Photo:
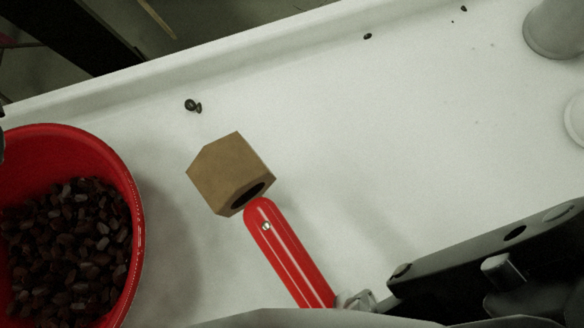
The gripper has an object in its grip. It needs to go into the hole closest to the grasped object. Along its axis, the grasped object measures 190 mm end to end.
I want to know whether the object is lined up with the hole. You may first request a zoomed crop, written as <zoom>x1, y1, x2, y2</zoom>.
<zoom>160, 148, 340, 328</zoom>
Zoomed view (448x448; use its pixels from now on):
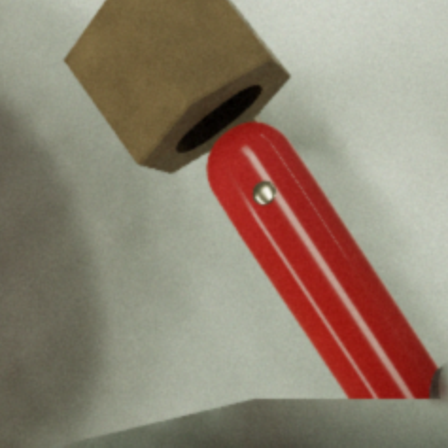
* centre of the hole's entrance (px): (219, 119)
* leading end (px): (229, 132)
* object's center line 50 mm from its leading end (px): (373, 353)
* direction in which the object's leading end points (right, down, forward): [-0.55, -0.71, 0.44]
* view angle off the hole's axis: 73.5°
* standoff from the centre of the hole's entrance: 4 mm
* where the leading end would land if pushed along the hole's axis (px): (217, 117)
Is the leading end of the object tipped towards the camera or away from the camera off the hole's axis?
away
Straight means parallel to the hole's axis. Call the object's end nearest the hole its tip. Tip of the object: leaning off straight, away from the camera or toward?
Away
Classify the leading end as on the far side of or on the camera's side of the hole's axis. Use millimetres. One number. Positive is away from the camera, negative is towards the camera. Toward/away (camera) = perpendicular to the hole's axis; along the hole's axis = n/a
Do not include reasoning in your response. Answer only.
-2
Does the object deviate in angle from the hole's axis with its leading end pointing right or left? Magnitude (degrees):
right, 3.5°
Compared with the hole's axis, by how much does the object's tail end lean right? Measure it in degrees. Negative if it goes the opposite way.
-3.5
